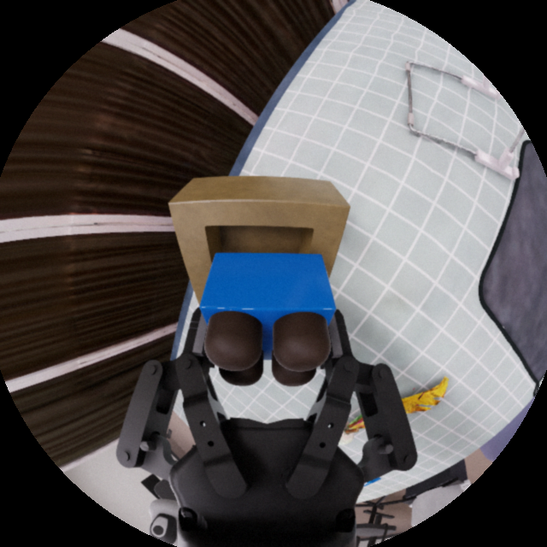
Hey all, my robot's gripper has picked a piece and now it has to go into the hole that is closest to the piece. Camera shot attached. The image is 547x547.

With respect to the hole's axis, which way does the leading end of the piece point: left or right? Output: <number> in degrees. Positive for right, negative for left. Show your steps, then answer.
Leading end at [268, 289]
50 mm back along its center line: [267, 360]
If it were straight, that would be at [268, 360]
The difference has a component of 0.6 px left
At about 1.93 px/mm, that's 0.6 / 1.93 = 0.3 mm
Its rear end leans asin(0.3 / 50) = 0° that way
So: 0
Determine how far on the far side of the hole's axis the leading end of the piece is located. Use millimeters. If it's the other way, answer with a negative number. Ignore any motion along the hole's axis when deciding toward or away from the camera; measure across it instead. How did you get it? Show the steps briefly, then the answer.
Leading end at [268, 289], hole at [258, 267]
Gap along the axis ≈ 8.9 mm
Pushed straight in, it lands at [268, 279]
Its miss has a component of 11.8 px to the far side
Scale that way ≈ 1.06 px/mm
Offset = 11.8 / 1.06 = 11.1 mm
So: 11.1
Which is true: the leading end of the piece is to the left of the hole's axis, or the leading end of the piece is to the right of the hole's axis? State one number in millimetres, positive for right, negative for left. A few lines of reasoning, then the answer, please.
Leading end at [268, 289], hole at [258, 267]
Gap along the axis ≈ 8.9 mm
Pushed straight in, it lands at [268, 279]
Its miss has a component of 9.7 px right
Scale that way ≈ 1.48 px/mm
Offset = 9.7 / 1.48 = 6.6 mm
So: 6.6
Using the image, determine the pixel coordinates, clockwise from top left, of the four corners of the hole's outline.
[204, 225], [314, 228], [299, 298], [219, 296]
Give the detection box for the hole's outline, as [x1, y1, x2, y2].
[204, 225, 314, 298]
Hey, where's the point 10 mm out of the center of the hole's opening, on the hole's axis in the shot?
[258, 278]
